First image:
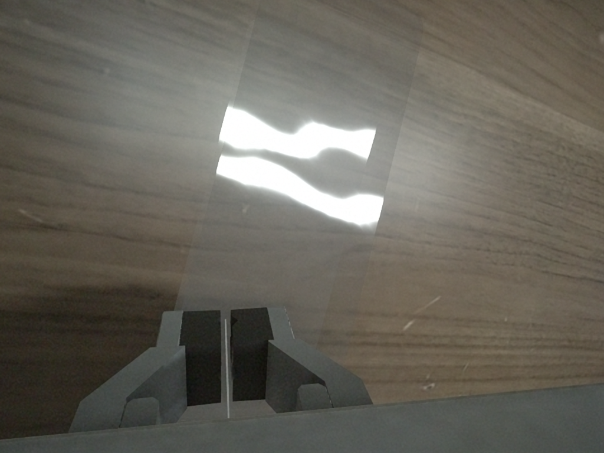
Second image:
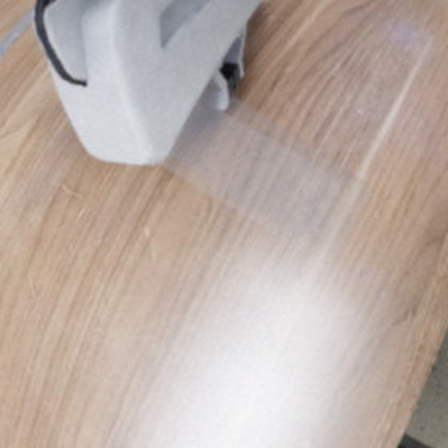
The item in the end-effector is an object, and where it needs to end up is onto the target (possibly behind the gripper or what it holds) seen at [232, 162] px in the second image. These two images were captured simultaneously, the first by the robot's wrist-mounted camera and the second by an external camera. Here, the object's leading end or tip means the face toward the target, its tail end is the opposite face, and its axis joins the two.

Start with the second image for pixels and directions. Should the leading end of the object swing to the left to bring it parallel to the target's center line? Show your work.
Leading end at (258, 159)
30 mm back along its center line: (265, 139)
If it were straight, that would be at (262, 138)
The difference has a component of 3.7 px to the right
At about 1.7 px/mm, that's 3.7 / 1.7 = 2.2 mm
Its tail end leans asin(2.2 / 30) = 4° that way, so its leading end points to the left
So: No

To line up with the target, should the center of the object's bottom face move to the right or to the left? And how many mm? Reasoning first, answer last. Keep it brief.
Leading end at (258, 159), target at (232, 162)
Gap along the axis ≈ 21.1 mm
Pushed straight on, it lands at (256, 171)
Its miss has a component of 24.6 px to the right
Scale that way ≈ 1.4 px/mm
Offset = 24.6 / 1.4 = 17.6 mm
So: 17.6 mm left

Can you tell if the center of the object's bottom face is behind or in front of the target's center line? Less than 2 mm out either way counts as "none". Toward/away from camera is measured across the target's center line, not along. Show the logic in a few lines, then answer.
The second image: leading end at (258, 159), target at (232, 162)
The first image: leading end at (303, 196), target at (278, 241)
Let g be the gap along the axis, d the offset away from the second image's camera, and s the offset to the right in the second image
s ≈ 17.6 mm
In the second image it looks 2.1 mm out along the axis: 0.41 g + 0.91 d - 0.07 s = 2.1
In the first image it looks 1.1 mm out along the axis: 0.37 g - 0.71 d - 0.6 s = 1.1
Solving: g = 20.7 mm, d = -5.7 mm
So: In front

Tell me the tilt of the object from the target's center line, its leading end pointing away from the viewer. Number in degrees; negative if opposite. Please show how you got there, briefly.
If it were straight, the object would be seen about 25° from end-on
It's seen about 24° from end-on
Its tail end leans 25 - 24 = 1° toward the viewer, so its leading end points away from the viewer
So: 1

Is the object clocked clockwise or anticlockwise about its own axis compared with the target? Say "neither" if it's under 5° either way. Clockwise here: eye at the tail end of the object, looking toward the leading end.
neither
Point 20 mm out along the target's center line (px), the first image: (298, 250)
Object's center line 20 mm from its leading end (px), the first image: (330, 195)
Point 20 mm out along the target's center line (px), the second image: (232, 150)
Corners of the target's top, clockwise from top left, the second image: (176, 84), (345, 181), (303, 255), (124, 147)
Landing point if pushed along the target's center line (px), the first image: (282, 192)

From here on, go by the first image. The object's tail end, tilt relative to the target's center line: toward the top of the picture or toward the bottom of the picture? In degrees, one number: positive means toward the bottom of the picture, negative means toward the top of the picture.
-4

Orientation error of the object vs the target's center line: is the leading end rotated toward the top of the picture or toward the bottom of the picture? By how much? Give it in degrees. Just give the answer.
4° down
